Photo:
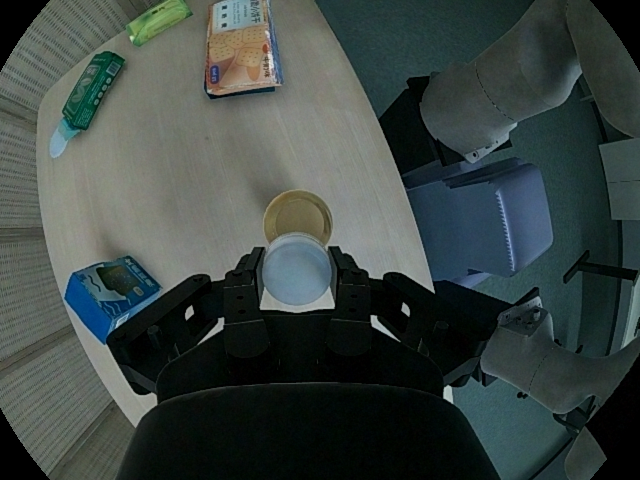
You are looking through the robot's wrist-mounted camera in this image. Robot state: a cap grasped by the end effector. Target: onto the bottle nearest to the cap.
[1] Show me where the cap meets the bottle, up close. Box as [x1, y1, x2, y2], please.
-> [180, 110, 390, 320]
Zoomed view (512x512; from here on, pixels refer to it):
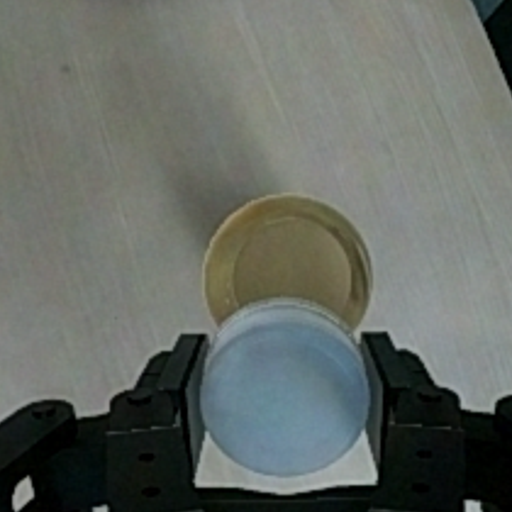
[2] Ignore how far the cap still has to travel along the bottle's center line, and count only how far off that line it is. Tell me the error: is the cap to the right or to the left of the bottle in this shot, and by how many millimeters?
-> To the left, 3 millimeters
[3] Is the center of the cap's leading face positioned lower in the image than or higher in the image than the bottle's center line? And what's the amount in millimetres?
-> Lower, 24 mm
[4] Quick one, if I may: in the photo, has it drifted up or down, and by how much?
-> Down, 24 mm
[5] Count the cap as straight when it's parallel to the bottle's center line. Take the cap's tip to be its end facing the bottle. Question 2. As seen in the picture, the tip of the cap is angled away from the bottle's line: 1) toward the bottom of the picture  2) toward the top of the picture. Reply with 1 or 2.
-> 2
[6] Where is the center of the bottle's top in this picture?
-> (292, 279)
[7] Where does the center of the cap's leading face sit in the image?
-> (284, 373)
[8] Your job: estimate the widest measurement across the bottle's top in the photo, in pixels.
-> 120 px
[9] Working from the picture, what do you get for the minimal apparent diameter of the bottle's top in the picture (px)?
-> 118 px
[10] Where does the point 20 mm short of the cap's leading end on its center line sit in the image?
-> (285, 407)
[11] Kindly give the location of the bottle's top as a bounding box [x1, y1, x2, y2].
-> [232, 219, 351, 338]
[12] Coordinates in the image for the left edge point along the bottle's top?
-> (231, 279)
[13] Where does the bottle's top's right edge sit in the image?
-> (351, 279)
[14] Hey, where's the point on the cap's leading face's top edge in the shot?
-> (283, 296)
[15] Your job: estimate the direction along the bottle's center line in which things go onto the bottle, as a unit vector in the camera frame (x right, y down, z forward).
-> [-0.12, -0.06, 0.99]
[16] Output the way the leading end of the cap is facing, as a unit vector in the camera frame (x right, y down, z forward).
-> [-0.10, -0.30, 0.95]
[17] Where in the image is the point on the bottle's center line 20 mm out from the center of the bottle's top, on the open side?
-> (294, 279)
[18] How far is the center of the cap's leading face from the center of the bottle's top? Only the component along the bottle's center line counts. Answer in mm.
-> Unclear when looking along the axis: roughly 8 to 27 mm. A side view would help.
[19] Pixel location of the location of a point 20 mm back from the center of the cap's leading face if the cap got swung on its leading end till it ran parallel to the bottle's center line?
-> (286, 386)
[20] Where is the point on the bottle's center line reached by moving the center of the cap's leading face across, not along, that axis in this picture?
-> (295, 279)
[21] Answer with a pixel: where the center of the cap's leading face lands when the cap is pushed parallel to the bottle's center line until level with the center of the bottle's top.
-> (282, 361)
